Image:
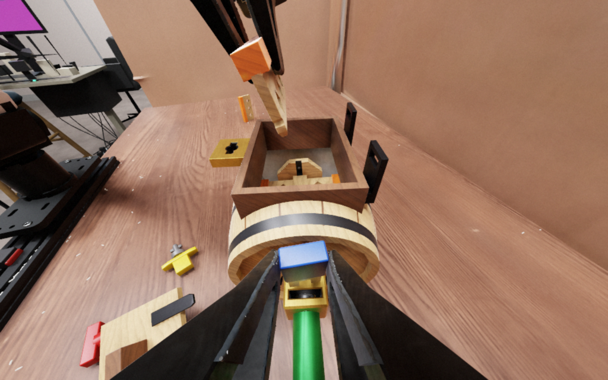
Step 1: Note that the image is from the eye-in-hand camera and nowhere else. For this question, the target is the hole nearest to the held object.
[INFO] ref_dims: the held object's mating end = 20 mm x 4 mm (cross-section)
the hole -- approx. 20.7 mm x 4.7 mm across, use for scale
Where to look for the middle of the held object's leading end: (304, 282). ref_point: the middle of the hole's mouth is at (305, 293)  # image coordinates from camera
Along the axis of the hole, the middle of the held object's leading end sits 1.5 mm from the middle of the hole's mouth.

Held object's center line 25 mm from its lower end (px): (304, 270)
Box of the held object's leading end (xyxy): [290, 277, 319, 287]
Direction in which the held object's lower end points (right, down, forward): [0.02, 0.63, 0.77]
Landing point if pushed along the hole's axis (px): (304, 283)
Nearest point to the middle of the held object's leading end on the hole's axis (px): (305, 292)
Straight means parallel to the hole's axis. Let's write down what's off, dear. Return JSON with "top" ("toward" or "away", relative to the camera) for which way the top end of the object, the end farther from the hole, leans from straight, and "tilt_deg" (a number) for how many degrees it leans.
{"top": "toward", "tilt_deg": 8}
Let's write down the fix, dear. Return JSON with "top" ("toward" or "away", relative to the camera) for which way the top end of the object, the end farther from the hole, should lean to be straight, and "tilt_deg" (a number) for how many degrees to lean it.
{"top": "away", "tilt_deg": 8}
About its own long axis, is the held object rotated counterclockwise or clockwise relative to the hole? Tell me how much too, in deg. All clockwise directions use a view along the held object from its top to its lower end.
Counterclockwise, 7°
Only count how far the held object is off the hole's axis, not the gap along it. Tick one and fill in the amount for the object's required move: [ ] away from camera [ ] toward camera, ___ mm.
Toward camera, 6.2 mm
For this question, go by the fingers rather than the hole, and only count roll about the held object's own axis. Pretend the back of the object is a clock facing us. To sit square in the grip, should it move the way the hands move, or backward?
It should move the way the hands move, 10°.
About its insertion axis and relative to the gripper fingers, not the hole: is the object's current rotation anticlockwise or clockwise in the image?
anticlockwise
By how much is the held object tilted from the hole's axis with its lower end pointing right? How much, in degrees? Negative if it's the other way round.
0
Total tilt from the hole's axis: 8°
